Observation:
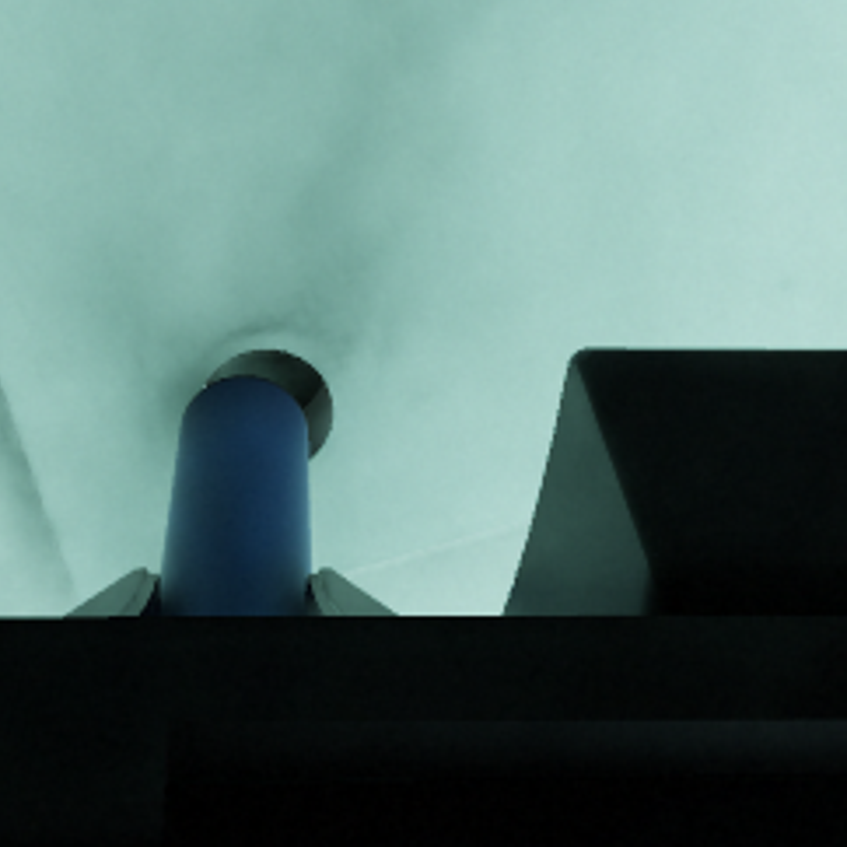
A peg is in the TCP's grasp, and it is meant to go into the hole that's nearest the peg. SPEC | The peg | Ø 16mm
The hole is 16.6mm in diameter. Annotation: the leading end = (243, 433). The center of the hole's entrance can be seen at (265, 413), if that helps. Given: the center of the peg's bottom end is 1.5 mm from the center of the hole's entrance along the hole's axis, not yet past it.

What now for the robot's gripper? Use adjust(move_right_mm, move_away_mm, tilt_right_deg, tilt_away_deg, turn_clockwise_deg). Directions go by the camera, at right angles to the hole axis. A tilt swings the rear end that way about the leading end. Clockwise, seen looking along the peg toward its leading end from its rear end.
adjust(2.7, -1.8, 1, 0, 0)
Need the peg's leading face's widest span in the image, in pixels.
128
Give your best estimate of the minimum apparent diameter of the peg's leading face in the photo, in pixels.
119
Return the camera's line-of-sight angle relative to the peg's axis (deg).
28
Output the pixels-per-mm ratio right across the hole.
8.0
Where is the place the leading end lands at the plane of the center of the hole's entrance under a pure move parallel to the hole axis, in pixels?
(244, 427)
